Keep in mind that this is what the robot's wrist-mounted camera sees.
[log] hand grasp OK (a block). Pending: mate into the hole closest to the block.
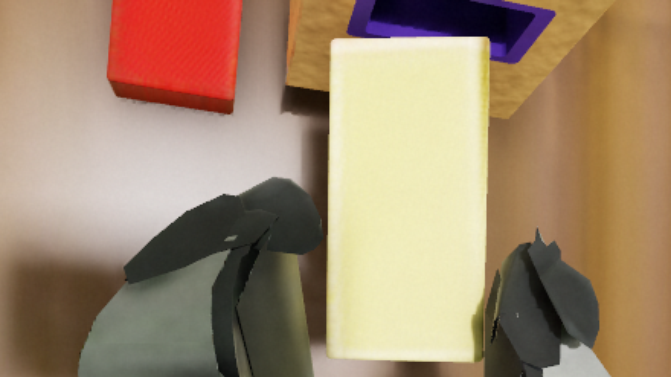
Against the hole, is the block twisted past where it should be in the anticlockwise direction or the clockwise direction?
anticlockwise
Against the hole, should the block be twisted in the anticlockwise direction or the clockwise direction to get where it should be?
clockwise
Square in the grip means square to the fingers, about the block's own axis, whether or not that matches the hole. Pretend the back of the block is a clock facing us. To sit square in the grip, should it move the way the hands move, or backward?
It should move the way the hands move, 3°.
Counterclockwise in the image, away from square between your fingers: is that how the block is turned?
Yes
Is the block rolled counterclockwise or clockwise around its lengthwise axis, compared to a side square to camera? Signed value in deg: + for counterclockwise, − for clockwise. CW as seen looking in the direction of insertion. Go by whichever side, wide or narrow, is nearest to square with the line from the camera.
4
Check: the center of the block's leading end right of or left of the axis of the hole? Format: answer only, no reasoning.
left
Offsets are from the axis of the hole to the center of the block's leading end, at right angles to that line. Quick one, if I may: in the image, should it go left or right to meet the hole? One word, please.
right
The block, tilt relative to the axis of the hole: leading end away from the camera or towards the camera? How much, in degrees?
towards, 11°
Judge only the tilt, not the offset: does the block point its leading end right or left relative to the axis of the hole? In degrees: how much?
0°
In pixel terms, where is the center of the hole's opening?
(448, 23)
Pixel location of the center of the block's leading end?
(411, 50)
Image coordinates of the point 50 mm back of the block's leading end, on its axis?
(406, 308)
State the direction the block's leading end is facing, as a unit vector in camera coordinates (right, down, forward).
[0.02, -1.00, -0.03]
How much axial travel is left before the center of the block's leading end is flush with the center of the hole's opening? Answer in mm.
5.9 mm
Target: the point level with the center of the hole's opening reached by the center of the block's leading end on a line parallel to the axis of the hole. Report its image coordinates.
(412, 23)
